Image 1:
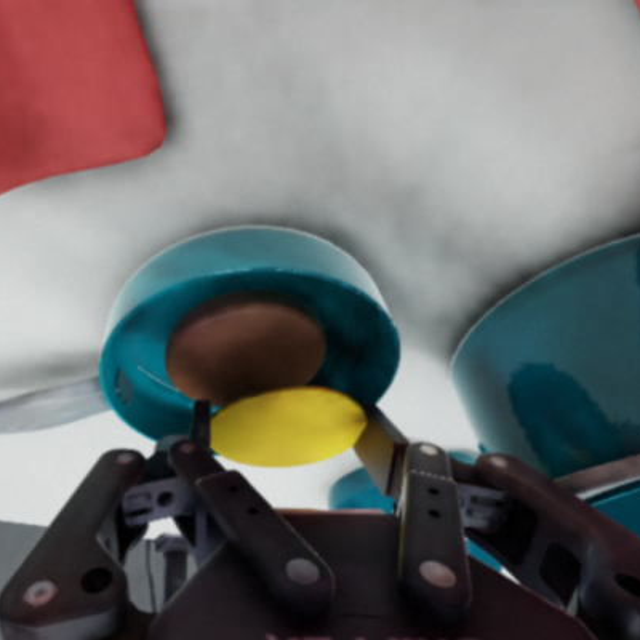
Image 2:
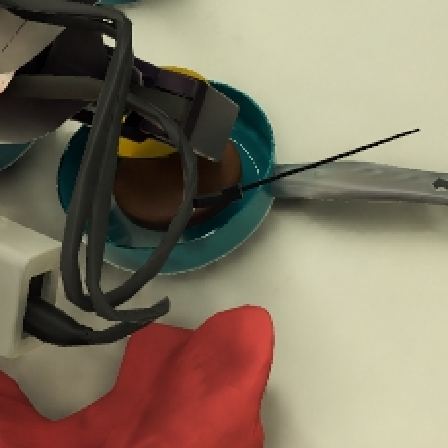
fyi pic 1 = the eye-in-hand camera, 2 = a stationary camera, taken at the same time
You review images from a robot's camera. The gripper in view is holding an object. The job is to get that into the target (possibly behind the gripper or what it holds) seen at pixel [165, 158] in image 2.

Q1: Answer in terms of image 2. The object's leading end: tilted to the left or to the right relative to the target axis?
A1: left

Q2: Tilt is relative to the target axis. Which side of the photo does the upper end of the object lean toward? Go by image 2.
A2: The right.

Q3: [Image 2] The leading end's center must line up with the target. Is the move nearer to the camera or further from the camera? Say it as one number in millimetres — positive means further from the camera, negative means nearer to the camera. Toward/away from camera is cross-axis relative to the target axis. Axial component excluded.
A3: -25.0
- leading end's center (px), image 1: (283,430)
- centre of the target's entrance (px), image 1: (247,388)
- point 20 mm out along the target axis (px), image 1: (252,433)
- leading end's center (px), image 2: (154,114)
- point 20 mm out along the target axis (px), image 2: (155,132)
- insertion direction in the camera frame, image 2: [0.17, 0.63, 0.76]
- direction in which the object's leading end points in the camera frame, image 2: [0.12, 0.64, 0.76]
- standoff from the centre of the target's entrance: 7.9 mm
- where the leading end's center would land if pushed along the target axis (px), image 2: (158,124)
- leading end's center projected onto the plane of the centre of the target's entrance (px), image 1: (280,414)
